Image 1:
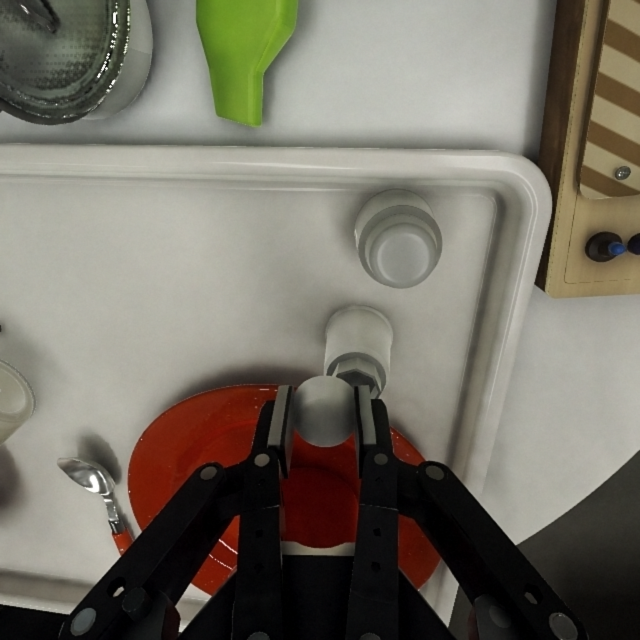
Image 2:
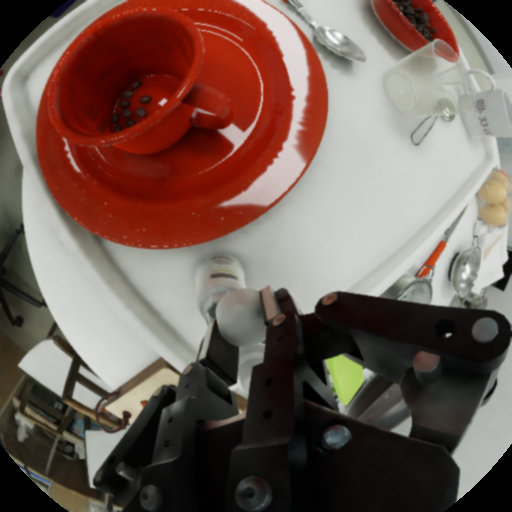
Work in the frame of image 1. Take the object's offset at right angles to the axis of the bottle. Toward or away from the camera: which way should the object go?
Toward the camera
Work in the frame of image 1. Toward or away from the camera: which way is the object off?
Away from the camera
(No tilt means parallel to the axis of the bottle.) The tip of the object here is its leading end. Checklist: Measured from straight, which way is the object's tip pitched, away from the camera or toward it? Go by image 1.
The tip is pitched 3° away from the camera.
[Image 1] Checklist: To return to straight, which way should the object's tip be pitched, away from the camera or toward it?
The tip should be pitched 3° toward the camera.
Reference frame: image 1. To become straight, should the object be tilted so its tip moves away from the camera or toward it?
It should be tilted so its tip moves toward the camera.
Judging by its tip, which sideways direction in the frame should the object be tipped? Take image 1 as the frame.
Right
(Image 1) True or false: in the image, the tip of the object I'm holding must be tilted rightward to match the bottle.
True
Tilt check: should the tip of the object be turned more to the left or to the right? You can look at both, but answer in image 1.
right
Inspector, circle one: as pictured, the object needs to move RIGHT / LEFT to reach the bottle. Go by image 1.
Right
